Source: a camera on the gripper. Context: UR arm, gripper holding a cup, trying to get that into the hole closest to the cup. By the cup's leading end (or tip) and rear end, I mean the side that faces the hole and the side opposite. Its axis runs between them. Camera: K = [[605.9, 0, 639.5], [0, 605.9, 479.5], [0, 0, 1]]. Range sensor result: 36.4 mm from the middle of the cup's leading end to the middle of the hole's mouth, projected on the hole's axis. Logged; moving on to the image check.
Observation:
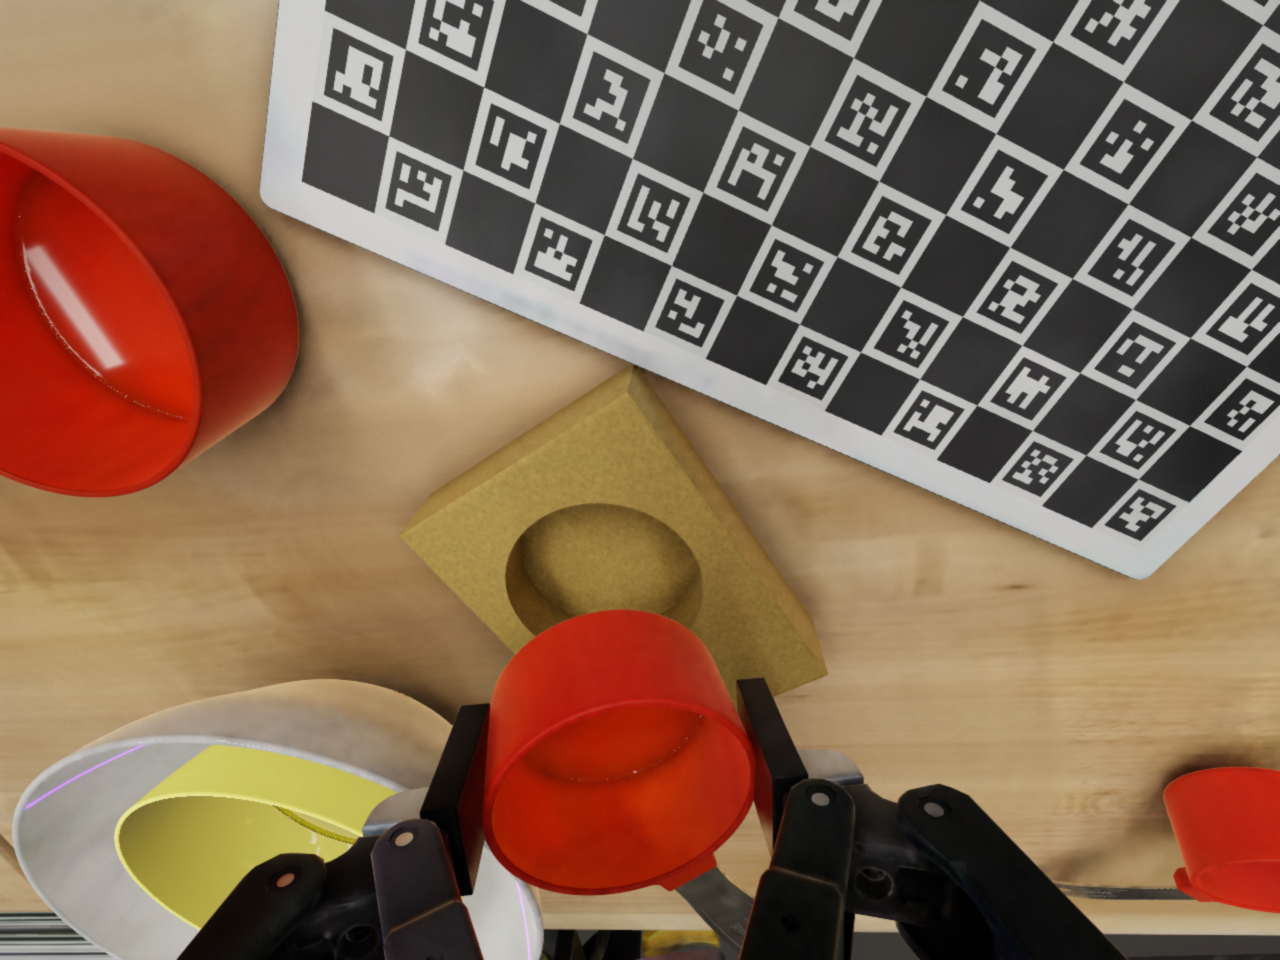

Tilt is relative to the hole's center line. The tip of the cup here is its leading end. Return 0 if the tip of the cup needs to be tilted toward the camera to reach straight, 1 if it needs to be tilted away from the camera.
0
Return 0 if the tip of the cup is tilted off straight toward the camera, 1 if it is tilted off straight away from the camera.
1
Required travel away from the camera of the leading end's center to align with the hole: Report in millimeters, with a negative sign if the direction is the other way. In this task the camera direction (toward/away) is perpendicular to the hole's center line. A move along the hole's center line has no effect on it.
-7.0
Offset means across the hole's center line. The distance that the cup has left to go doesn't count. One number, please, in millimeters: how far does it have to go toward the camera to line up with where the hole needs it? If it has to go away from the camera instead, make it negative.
+7.0 mm
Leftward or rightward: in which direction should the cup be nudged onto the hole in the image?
Leftward
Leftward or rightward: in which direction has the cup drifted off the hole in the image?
Rightward
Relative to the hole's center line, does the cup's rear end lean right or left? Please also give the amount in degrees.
right, 13.9°
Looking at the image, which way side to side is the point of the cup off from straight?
Left
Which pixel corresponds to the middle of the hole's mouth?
(603, 589)
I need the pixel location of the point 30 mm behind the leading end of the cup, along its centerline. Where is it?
(624, 793)
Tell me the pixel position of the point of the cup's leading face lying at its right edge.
(710, 694)
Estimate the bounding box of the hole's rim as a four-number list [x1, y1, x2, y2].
[505, 503, 703, 663]
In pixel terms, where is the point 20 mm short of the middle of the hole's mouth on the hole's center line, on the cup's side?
(595, 632)
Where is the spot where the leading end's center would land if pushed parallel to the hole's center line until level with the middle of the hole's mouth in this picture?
(618, 609)
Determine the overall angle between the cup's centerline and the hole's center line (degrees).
14.7°
